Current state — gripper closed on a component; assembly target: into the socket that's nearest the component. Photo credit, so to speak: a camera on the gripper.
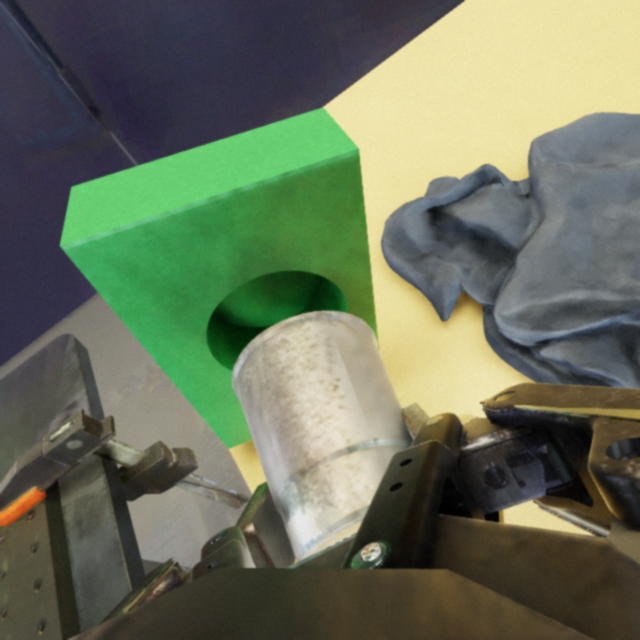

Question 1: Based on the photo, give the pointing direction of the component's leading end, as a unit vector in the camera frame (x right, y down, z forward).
[-0.31, -0.68, 0.66]
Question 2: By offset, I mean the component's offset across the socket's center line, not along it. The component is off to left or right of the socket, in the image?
Right
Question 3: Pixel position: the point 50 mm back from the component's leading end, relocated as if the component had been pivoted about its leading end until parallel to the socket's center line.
(346, 475)
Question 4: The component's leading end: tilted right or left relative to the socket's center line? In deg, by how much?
left, 1°
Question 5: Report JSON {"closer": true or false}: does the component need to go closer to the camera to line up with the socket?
{"closer": true}
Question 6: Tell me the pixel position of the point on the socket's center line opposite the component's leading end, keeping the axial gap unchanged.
(293, 369)
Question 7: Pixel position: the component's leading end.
(307, 367)
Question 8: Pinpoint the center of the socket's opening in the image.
(280, 329)
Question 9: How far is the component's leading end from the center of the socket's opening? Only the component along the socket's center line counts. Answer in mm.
23.8 mm
